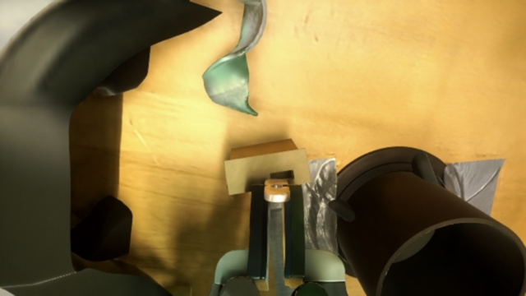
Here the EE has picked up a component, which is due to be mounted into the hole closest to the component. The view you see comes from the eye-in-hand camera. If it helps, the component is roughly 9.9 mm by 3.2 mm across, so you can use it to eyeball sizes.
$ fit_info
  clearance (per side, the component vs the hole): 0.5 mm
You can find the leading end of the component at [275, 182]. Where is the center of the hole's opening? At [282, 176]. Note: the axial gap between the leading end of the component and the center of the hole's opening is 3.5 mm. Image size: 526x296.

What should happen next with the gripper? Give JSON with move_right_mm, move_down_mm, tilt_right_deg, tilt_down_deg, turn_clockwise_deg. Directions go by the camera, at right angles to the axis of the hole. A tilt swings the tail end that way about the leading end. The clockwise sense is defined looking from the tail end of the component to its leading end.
{"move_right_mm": 3.0, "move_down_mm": -2.6, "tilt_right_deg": 0, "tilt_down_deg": -11, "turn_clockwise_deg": -10}

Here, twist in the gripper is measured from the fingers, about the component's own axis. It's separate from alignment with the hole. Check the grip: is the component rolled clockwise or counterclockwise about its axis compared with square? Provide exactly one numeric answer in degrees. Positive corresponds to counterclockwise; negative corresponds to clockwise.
-1.1

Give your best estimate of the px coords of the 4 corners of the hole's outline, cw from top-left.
[269, 173], [293, 169], [294, 178], [271, 182]

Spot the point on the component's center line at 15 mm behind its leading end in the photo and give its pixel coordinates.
[276, 191]

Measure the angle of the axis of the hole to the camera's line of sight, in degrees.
3.6

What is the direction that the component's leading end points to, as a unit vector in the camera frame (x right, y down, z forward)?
[0.02, -0.13, 0.99]

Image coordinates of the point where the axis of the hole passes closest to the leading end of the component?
[282, 176]

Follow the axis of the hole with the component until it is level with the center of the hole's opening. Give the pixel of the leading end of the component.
[275, 181]

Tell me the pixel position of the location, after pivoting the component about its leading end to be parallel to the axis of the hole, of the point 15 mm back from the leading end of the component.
[277, 184]
